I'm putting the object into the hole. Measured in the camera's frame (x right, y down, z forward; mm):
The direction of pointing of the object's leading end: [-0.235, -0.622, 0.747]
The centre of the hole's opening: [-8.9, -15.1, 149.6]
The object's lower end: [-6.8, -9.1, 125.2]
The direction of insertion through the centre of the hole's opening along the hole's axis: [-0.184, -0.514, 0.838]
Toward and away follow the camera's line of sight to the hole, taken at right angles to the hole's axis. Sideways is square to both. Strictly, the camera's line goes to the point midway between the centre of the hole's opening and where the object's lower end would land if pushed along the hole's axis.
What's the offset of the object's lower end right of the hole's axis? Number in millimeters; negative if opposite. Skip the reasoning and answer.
-0.5

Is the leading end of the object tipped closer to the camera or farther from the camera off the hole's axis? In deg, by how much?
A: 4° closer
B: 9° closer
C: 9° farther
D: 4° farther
B

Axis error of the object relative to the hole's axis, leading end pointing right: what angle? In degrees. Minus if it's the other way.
-1

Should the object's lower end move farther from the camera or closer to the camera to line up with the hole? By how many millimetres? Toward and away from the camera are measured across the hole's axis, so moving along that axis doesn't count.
Farther, 7.9 mm
